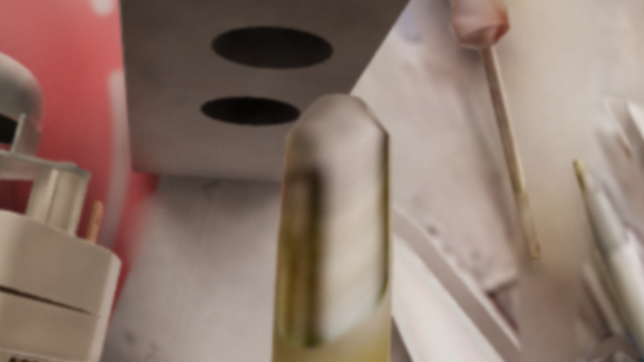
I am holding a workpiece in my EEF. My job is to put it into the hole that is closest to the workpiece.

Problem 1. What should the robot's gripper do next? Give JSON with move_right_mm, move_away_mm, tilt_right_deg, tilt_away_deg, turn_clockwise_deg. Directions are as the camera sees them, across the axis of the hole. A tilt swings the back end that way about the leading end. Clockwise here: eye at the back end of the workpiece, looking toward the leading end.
{"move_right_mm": -9.3, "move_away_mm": -0.1, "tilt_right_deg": 1, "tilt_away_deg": -1, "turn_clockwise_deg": 0}
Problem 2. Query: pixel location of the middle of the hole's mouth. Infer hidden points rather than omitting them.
[272, 49]
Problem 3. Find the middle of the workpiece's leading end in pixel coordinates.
[340, 100]
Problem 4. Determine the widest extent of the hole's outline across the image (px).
123 px
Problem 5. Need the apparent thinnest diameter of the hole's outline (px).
42 px
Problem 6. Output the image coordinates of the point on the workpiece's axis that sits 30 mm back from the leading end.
[331, 337]
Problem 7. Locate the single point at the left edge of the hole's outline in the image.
[211, 46]
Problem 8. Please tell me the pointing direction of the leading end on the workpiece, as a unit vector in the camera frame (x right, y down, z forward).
[0.03, -0.95, 0.30]
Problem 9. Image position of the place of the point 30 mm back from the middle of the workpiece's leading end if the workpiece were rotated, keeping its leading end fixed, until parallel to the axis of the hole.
[334, 336]
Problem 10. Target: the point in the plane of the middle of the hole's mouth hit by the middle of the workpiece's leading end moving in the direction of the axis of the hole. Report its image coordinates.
[342, 52]
